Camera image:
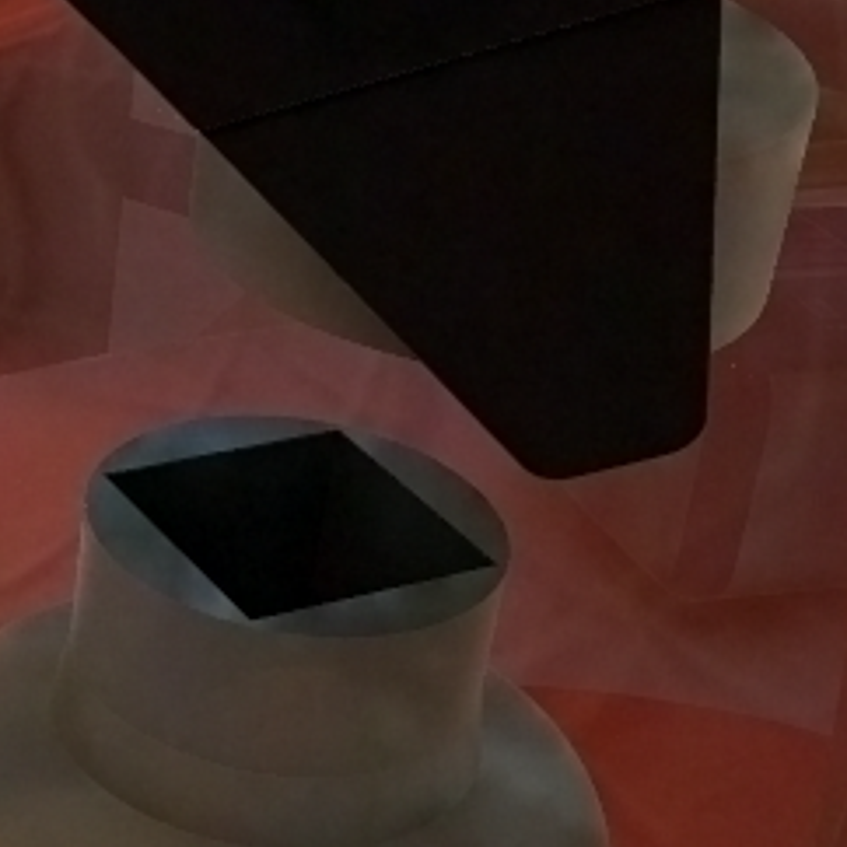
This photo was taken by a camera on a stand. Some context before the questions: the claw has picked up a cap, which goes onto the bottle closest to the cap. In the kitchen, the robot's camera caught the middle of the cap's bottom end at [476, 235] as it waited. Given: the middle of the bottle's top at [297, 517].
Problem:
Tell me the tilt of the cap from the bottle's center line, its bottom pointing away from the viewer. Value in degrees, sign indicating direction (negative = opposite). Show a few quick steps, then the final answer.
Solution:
If it were straight, the cap would be seen about 67° from end-on
It's seen about 65° from end-on
Its top leans 67 - 65 = 2° toward the viewer, so its bottom points away from the viewer
So: 2
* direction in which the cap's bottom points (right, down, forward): [-0.08, 0.83, 0.55]
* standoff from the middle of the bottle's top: 23.4 mm
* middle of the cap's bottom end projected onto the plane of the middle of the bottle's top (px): [421, 529]
